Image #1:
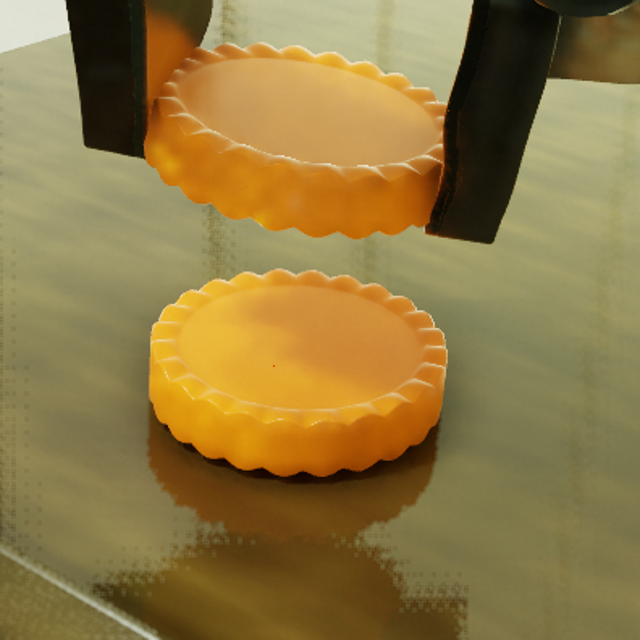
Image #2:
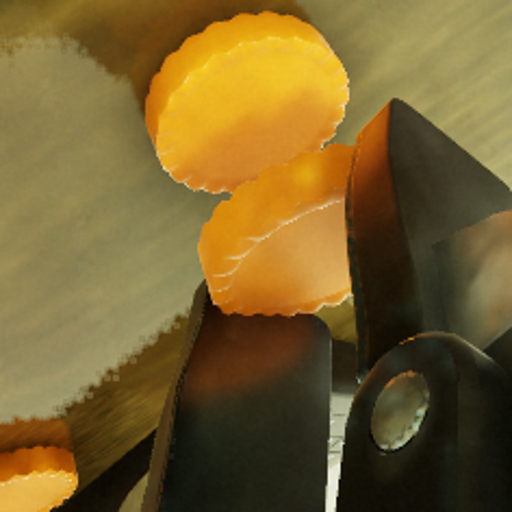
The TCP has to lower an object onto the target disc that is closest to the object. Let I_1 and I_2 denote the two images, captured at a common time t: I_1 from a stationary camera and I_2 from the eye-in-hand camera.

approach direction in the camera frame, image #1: [-0.10, 0.91, 0.40]
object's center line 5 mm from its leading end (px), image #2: (325, 248)
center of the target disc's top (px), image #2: (257, 124)
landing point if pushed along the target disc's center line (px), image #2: (257, 116)
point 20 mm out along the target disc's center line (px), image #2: (309, 220)

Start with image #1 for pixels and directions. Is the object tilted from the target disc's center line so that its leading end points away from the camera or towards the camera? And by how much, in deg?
1° away
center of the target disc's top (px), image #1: (300, 337)

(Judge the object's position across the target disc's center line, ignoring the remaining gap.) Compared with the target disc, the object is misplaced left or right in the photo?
Left

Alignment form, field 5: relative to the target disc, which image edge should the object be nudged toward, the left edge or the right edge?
Right edge
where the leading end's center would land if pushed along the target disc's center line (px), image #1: (287, 340)
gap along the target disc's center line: 20.6 mm
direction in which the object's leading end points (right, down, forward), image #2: [-0.35, -0.77, 0.53]
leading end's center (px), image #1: (299, 164)
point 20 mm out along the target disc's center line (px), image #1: (313, 168)

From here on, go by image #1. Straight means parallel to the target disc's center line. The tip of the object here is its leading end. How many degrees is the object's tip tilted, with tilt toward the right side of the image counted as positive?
-6°

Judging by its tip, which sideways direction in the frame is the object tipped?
Left
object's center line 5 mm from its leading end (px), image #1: (307, 120)
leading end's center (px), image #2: (312, 217)

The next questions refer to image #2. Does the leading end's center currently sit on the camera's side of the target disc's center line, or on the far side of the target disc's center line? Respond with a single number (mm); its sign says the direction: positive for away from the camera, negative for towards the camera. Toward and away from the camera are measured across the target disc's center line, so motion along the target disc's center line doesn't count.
-1.5

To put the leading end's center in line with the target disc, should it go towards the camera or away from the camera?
away
